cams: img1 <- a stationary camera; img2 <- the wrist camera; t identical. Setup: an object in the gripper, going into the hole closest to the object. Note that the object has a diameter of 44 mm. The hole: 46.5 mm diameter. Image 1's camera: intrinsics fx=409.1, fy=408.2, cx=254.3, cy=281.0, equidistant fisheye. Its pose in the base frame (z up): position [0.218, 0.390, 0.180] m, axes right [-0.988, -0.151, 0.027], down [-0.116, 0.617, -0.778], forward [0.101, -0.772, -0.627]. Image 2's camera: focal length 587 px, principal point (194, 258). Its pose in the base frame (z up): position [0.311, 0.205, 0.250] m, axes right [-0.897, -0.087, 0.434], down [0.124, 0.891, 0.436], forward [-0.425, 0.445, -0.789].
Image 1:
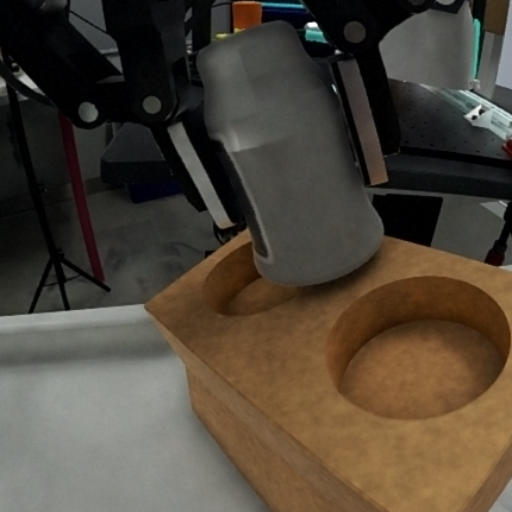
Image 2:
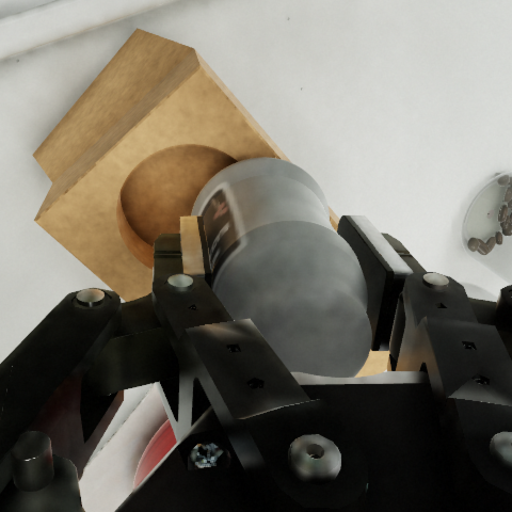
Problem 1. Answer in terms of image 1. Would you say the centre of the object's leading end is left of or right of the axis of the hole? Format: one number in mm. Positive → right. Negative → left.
+21.2
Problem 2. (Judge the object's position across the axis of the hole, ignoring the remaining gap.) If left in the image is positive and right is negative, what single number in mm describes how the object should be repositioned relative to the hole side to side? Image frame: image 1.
+21.2 mm
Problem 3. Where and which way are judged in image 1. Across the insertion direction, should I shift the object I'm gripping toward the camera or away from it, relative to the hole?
I should shift it away from the camera.
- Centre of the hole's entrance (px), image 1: (261, 269)
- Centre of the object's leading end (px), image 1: (318, 244)
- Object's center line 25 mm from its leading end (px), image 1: (295, 177)
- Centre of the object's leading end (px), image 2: (258, 223)
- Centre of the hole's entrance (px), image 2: (189, 215)
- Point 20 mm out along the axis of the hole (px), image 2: (191, 241)
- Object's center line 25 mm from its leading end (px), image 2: (272, 258)
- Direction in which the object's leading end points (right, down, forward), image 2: [-0.06, -0.44, 0.89]
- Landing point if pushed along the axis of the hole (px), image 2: (256, 218)
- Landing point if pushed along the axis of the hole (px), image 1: (322, 255)
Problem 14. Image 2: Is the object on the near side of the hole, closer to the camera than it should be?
No
